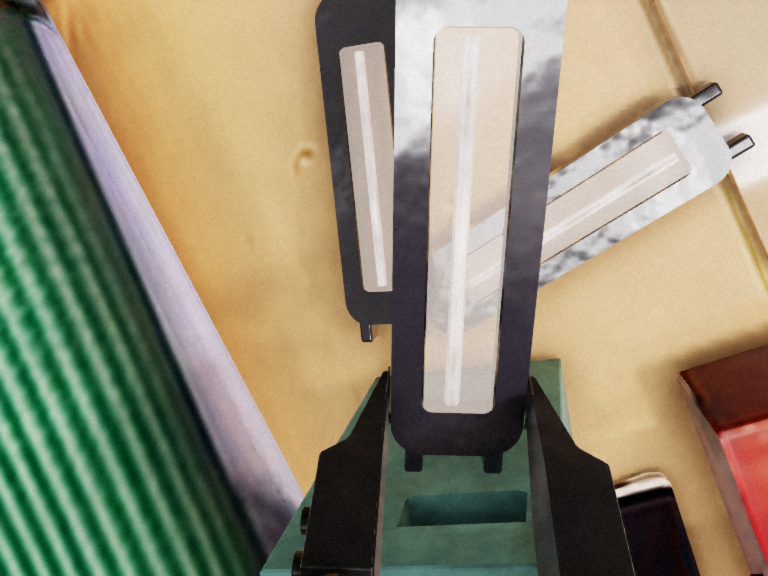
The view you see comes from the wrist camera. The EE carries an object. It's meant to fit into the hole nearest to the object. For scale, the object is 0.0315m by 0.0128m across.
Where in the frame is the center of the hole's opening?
(462,508)
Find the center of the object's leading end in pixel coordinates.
(451,463)
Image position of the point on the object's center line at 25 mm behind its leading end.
(456,378)
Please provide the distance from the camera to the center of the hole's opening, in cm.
19.0 cm
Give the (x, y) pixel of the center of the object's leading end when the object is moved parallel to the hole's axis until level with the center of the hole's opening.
(461,509)
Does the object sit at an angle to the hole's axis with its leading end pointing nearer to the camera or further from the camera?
Further
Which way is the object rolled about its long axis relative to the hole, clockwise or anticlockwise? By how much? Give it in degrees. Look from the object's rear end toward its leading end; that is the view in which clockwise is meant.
11.1° anticlockwise
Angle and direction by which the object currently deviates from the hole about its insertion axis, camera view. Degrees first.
11.1° counterclockwise
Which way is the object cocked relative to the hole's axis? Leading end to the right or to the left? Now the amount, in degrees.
11.8° left
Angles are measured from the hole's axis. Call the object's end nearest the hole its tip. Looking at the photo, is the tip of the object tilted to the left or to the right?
To the left.
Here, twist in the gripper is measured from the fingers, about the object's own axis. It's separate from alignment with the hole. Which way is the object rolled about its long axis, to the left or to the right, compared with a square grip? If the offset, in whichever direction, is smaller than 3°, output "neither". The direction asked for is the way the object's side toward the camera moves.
neither
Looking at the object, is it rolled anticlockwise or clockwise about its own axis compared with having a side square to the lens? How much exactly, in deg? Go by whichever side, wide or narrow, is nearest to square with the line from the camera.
5.7° anticlockwise
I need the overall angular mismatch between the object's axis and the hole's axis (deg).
15.3
